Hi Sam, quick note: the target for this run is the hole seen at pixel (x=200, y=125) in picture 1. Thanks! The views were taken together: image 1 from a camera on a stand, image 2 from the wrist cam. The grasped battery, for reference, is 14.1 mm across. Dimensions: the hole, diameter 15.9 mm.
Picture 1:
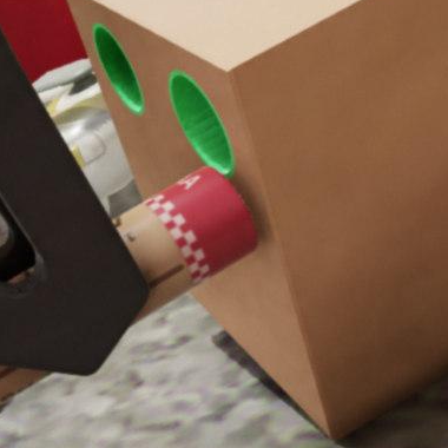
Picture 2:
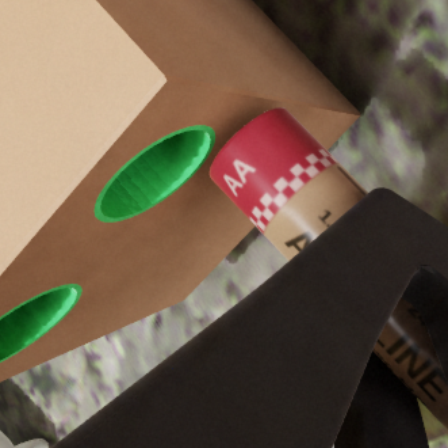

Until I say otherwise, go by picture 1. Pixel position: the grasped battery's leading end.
(237, 204)
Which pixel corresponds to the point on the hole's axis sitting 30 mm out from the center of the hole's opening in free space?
(19, 223)
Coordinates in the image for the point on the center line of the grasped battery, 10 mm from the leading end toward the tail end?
(178, 238)
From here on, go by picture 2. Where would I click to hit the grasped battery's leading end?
(243, 136)
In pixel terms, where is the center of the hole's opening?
(158, 174)
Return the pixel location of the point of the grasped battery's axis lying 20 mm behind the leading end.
(342, 239)
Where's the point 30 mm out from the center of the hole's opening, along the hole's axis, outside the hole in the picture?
(316, 353)
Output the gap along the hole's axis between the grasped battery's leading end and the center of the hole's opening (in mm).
1
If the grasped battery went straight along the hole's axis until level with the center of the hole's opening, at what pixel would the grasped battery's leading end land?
(236, 129)
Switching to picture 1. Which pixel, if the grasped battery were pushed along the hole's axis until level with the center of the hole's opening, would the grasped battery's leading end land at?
(245, 199)
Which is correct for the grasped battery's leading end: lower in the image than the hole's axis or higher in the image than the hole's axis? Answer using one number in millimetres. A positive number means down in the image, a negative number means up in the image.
13
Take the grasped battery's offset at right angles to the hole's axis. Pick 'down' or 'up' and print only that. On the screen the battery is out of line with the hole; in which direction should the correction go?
up
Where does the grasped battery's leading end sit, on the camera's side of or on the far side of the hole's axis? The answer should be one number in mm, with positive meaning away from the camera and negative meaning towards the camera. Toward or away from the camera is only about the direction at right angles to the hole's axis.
-2
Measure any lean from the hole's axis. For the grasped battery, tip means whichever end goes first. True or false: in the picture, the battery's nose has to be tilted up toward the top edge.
False
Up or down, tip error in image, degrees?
Up 2°
